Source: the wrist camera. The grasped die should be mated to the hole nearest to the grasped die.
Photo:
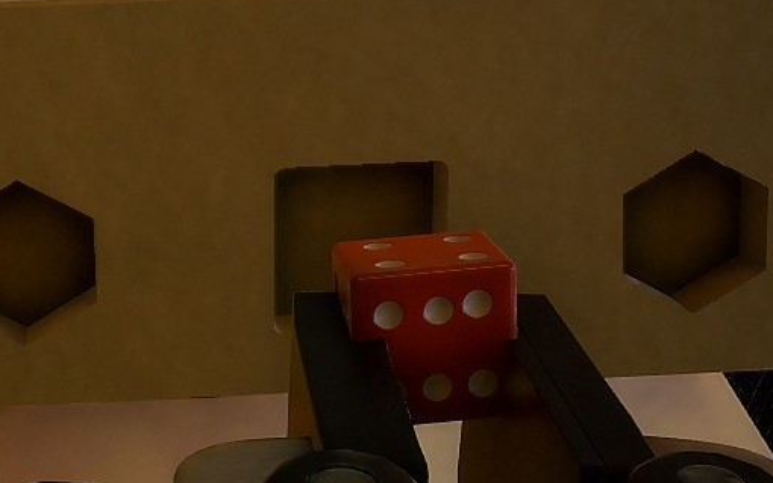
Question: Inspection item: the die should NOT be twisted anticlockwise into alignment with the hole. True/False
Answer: True
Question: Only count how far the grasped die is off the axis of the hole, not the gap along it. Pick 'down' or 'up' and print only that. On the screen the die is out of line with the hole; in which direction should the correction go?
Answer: down
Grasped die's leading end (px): x=409, y=307
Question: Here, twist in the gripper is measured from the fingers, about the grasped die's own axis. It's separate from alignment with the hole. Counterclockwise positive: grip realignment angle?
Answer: -5°
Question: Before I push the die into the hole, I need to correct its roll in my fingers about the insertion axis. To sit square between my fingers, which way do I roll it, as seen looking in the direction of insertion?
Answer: Clockwise
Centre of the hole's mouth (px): x=360, y=248
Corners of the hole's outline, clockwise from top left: x=270, y=168, x=448, y=160, x=448, y=326, x=274, y=334
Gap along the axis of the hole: 39 mm
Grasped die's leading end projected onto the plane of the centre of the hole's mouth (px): x=347, y=225
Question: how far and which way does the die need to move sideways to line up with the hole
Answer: 2 mm right
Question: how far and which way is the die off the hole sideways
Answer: 2 mm left
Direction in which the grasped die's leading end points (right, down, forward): [-0.05, -0.19, 0.98]
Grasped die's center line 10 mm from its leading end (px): x=430, y=333
